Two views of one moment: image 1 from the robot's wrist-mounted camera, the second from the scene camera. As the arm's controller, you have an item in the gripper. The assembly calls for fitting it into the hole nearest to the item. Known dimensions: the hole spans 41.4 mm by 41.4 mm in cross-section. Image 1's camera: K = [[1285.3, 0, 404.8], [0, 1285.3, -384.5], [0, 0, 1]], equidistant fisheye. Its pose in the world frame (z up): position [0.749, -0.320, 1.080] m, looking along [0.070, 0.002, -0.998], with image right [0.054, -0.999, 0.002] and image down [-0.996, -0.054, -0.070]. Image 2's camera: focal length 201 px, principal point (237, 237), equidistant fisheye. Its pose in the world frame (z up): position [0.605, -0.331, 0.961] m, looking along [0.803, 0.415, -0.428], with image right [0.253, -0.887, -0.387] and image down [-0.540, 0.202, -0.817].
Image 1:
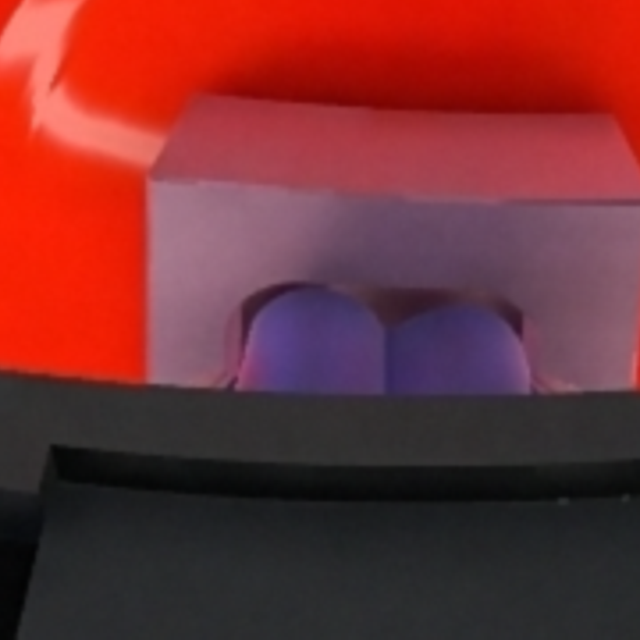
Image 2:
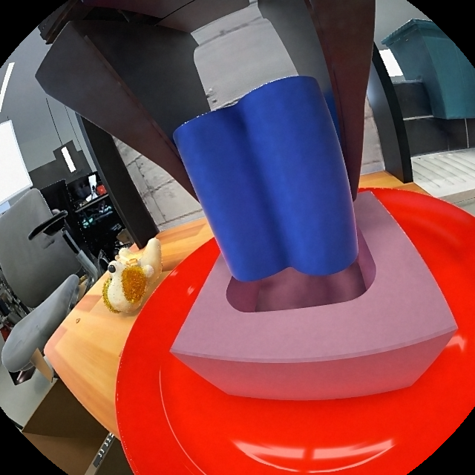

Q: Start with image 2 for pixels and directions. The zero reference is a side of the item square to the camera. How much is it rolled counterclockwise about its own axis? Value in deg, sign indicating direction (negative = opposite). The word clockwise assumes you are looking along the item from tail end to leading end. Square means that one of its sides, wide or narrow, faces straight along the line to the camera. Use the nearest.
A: -14

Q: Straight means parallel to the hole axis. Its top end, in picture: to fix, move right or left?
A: left

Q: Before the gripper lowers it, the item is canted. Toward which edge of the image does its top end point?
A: Right

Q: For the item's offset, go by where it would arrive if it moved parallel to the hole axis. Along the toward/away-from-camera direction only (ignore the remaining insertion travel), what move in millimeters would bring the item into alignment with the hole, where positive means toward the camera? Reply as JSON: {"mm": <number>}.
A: {"mm": 2.1}

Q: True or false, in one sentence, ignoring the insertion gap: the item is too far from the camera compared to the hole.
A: True, it is too far from the camera.

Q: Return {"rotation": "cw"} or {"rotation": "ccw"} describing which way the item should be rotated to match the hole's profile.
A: {"rotation": "ccw"}

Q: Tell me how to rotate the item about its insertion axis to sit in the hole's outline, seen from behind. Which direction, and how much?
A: Counterclockwise, 5 degrees

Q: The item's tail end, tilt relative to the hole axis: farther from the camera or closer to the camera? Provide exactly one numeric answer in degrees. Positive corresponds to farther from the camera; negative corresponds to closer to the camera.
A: 6

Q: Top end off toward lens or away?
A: away
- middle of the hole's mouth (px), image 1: (377, 417)
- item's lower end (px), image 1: (377, 415)
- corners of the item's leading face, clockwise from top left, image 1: (257, 276), (533, 310), (490, 537), (227, 506)
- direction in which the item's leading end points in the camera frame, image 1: [-0.02, 0.17, 0.99]
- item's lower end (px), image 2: (295, 241)
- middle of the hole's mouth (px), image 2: (297, 253)
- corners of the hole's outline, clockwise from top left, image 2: (249, 231), (349, 208), (386, 293), (216, 313)
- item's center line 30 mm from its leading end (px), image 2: (264, 142)
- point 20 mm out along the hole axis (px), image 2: (278, 191)
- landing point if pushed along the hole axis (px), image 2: (297, 249)
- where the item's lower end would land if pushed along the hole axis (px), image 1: (377, 405)
